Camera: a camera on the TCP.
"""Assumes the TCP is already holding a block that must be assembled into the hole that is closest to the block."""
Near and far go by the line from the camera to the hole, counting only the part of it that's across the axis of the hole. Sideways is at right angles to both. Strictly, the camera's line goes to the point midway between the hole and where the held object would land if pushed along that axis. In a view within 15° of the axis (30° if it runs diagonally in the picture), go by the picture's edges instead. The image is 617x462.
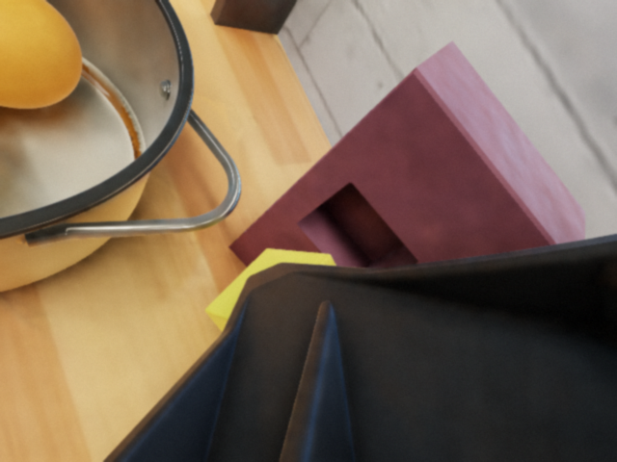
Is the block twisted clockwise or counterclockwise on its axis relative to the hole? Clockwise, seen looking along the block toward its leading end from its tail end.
clockwise
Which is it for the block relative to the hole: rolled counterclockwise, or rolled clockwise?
clockwise
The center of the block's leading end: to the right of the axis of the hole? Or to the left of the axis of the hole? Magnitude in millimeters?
0.3 mm left
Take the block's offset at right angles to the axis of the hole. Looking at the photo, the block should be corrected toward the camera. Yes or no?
Yes
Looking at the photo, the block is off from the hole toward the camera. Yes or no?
No
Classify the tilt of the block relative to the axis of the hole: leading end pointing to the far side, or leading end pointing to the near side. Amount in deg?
7 degrees to the near side
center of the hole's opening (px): (352, 241)
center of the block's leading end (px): (315, 285)
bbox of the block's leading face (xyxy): [266, 247, 369, 325]
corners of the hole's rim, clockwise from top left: (296, 223), (350, 181), (419, 262), (353, 287)
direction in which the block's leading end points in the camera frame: [0.58, -0.61, 0.54]
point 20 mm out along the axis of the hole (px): (321, 279)
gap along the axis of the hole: 17.8 mm
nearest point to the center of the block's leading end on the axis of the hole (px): (325, 274)
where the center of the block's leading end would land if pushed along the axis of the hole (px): (341, 252)
